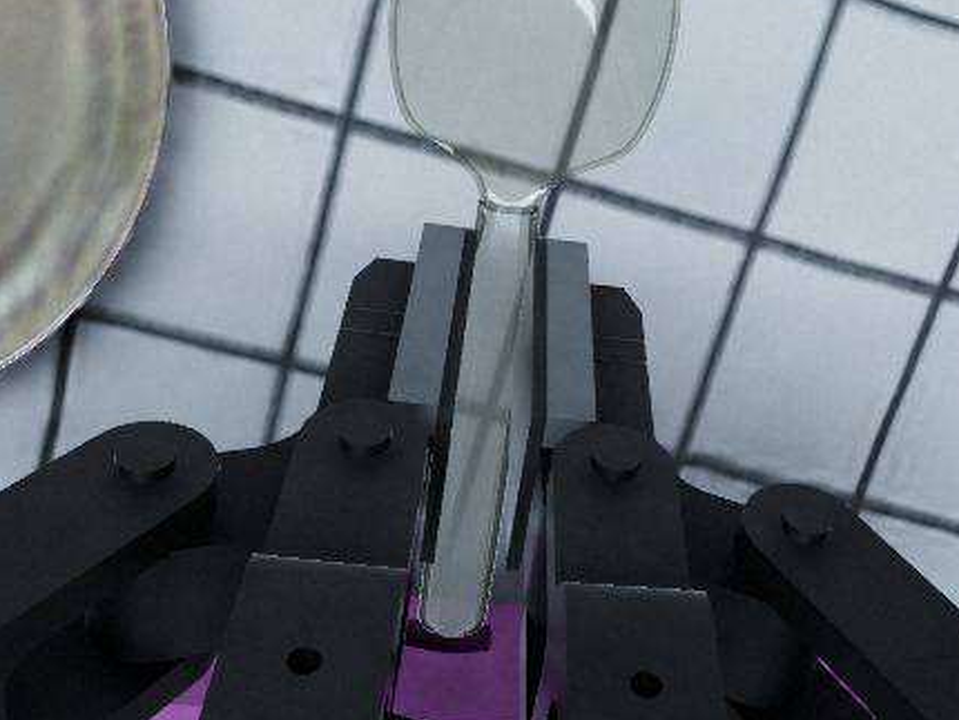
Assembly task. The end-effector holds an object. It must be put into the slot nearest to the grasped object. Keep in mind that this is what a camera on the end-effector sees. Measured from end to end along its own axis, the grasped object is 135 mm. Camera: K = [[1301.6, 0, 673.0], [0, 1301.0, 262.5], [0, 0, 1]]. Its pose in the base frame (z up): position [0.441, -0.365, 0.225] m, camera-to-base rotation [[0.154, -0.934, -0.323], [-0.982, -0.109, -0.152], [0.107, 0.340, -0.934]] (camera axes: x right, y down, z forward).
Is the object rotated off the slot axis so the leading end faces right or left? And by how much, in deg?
0 degrees
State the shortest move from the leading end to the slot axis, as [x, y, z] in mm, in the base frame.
[0.7, 0.3, -2.1]
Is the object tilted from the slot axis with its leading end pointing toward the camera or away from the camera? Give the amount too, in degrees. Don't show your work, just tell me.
Away, 1 degree
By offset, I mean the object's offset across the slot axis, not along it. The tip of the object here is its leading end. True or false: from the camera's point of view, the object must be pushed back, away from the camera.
True
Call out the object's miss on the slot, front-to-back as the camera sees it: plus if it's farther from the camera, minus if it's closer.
-2 mm
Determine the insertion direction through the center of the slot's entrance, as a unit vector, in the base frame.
[-0.95, 0.01, -0.30]
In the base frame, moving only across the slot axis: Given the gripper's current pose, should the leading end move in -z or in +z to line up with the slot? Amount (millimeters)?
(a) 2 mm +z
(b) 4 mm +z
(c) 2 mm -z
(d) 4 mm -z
c
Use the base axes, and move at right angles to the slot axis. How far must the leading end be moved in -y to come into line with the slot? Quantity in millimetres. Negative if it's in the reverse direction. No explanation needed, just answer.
0
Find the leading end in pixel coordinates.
(449, 635)
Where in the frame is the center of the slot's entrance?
(447, 637)
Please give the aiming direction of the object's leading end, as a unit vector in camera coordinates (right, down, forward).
[-0.18, 0.78, 0.60]
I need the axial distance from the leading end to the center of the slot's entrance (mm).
3 mm
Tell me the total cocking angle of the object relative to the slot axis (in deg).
1 degree
